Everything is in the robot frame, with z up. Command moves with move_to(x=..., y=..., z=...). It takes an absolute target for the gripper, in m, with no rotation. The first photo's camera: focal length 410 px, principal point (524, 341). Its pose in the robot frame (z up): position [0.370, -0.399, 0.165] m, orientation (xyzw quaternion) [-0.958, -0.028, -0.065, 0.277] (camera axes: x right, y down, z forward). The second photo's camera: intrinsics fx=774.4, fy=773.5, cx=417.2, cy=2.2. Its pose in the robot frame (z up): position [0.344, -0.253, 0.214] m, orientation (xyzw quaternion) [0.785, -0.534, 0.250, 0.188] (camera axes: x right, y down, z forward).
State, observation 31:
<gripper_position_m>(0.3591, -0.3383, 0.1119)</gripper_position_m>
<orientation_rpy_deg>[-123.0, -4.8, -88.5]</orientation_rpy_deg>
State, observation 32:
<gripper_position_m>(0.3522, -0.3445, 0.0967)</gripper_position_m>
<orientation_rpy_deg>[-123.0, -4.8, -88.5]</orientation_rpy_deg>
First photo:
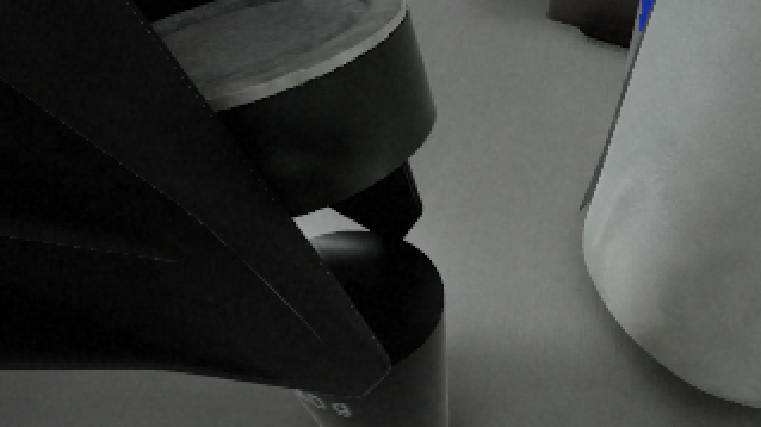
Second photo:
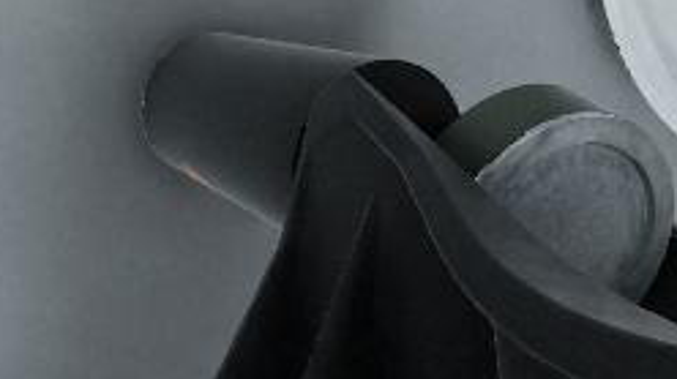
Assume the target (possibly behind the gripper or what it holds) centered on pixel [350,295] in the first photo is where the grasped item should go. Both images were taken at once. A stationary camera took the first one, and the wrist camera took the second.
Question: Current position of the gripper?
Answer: (0.3522, -0.3445, 0.0967)
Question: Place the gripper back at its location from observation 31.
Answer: move_to(x=0.3591, y=-0.3383, z=0.1119)
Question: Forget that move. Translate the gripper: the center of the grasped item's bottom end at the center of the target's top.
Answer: move_to(x=0.3519, y=-0.3445, z=0.0604)
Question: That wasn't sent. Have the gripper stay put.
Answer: move_to(x=0.3522, y=-0.3445, z=0.0967)
